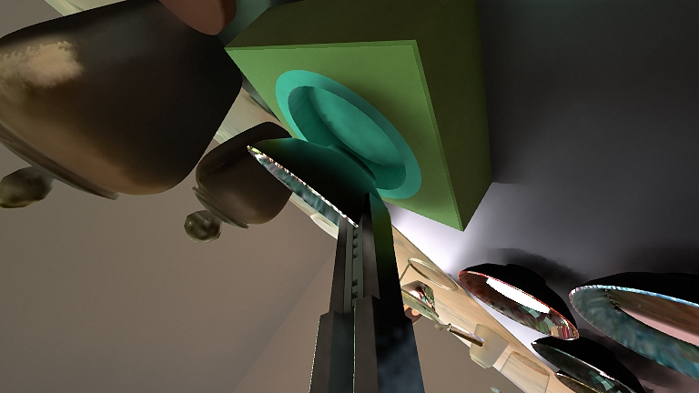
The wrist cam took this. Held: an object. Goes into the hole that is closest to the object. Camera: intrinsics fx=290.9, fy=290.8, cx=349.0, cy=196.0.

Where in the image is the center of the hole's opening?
(344, 144)
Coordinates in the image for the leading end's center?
(352, 164)
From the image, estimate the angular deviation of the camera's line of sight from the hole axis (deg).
66°
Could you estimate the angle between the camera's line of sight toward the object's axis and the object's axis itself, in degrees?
76°
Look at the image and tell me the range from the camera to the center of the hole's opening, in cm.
15.2 cm
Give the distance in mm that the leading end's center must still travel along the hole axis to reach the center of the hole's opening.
7 mm
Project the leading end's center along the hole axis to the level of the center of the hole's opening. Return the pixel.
(360, 153)
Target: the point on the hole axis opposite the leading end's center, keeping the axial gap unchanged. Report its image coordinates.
(336, 154)
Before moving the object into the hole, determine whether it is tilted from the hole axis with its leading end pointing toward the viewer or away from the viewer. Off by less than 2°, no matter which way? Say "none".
toward
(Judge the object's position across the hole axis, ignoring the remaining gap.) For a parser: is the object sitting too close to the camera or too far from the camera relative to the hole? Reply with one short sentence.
It is too close to the camera.
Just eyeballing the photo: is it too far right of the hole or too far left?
It's too far right.
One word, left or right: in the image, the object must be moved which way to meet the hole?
left
